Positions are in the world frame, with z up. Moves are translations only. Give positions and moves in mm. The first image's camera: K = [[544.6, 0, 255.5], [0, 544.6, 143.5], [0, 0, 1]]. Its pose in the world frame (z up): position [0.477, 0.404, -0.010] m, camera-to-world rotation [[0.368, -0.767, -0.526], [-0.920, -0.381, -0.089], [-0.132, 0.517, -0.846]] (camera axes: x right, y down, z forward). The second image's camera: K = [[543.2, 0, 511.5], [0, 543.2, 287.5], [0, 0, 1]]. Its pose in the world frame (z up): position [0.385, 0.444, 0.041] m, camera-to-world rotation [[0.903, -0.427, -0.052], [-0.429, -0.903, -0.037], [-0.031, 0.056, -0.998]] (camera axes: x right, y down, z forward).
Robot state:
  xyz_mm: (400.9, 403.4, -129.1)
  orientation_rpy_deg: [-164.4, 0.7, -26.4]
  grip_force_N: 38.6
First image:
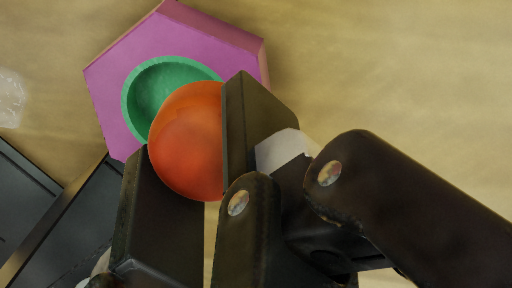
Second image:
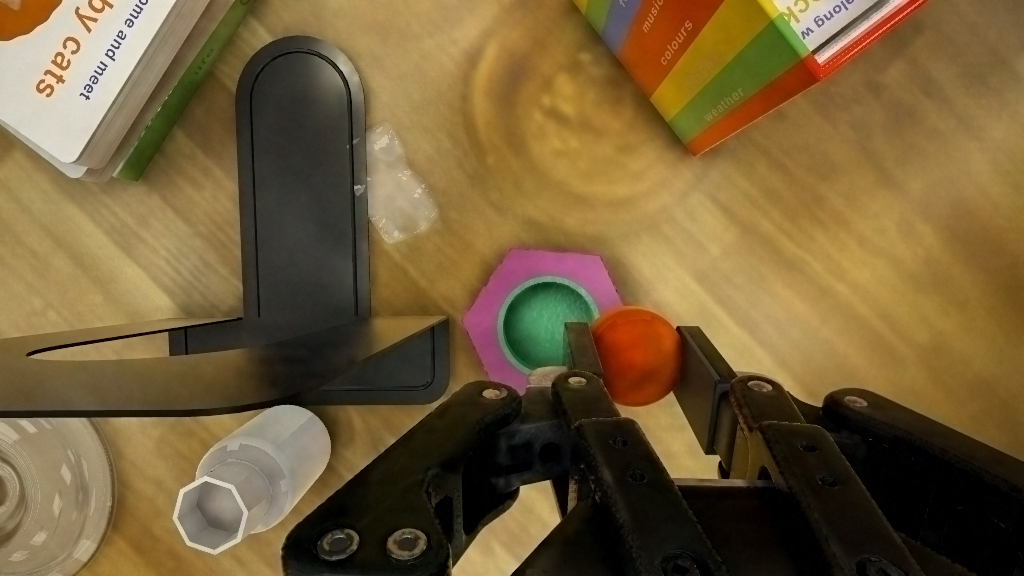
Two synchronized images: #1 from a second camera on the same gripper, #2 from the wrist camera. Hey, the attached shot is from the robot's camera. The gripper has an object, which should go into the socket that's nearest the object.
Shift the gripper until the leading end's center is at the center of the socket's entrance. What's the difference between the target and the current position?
(-19.9, 12.9, -34.8)
